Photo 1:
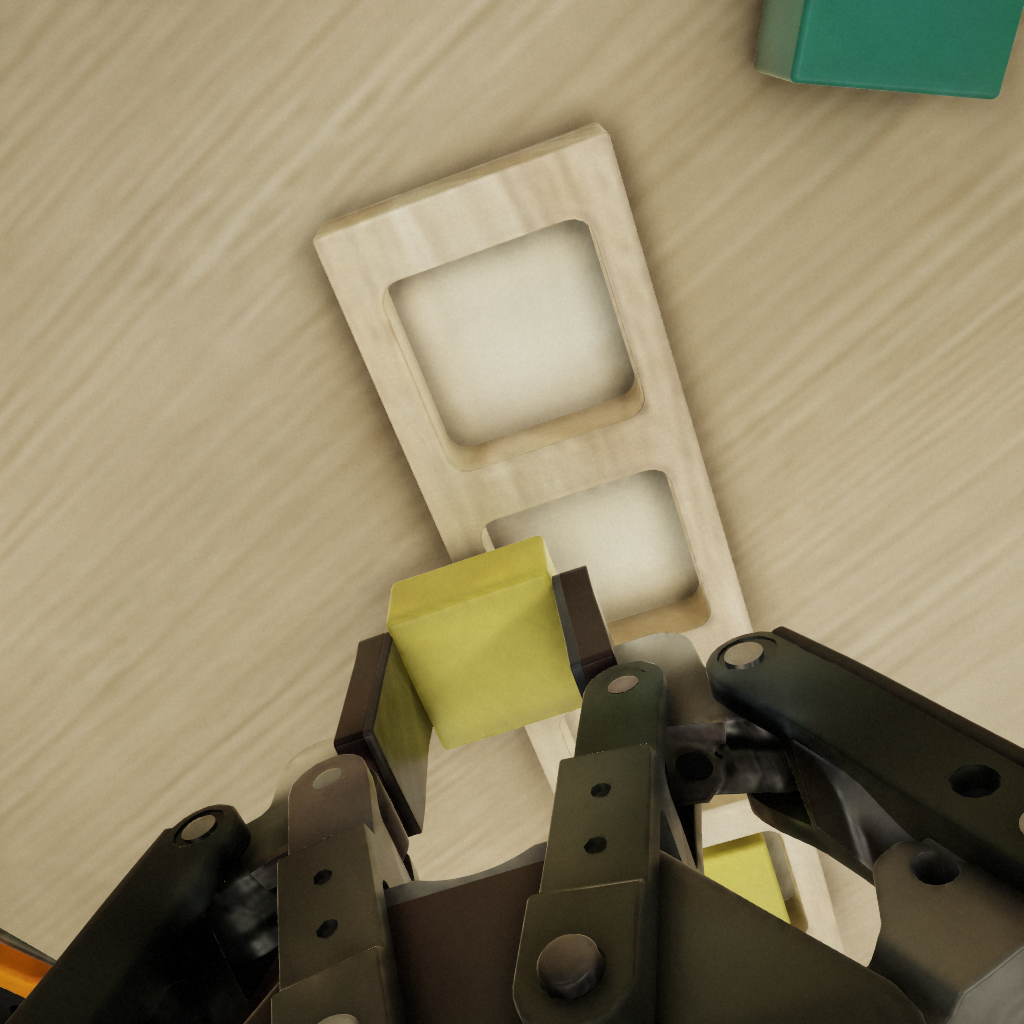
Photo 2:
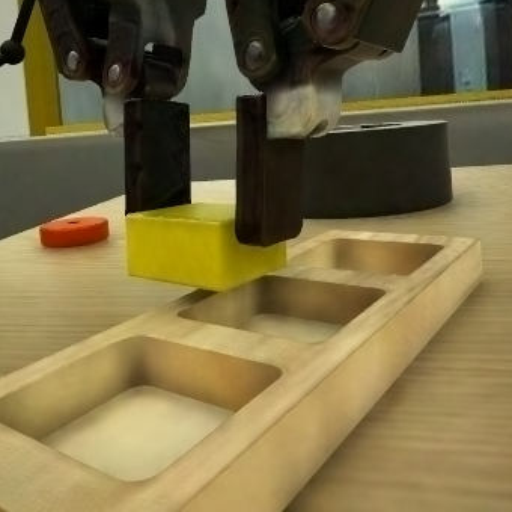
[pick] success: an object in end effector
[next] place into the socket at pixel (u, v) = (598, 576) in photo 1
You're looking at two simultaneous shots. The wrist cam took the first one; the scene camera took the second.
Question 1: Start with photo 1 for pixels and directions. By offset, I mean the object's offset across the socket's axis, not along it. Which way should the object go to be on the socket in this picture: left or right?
right
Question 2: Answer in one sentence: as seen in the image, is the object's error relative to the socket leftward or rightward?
Its error is leftward.
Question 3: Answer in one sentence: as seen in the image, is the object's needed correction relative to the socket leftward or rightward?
Its needed correction is rightward.
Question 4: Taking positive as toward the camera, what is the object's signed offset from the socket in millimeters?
-4.5 mm
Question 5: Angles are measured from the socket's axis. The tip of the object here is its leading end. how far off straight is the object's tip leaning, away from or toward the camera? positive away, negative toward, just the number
+3°
